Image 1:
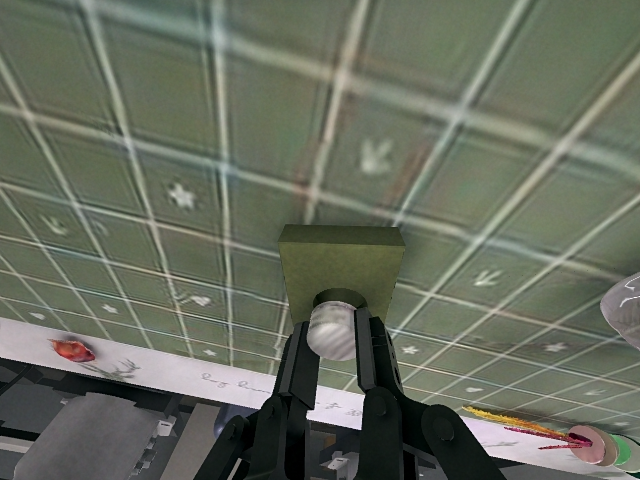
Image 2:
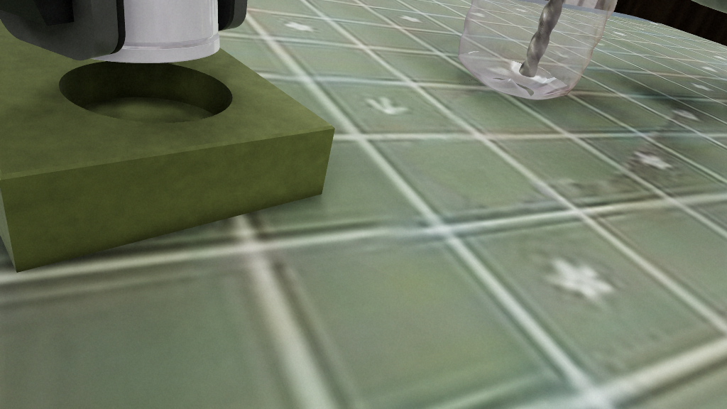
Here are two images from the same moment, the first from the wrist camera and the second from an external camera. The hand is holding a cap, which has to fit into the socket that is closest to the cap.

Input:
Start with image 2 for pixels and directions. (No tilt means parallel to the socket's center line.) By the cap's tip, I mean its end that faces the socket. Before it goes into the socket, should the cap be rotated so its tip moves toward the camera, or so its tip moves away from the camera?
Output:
It should be rotated so its tip moves away from the camera.
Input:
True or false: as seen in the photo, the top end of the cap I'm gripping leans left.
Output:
True
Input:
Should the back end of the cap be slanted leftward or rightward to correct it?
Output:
It should be slanted rightward.
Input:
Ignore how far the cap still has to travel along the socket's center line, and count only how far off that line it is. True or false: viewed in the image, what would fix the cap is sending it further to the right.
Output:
True
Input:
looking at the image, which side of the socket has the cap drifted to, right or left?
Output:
left
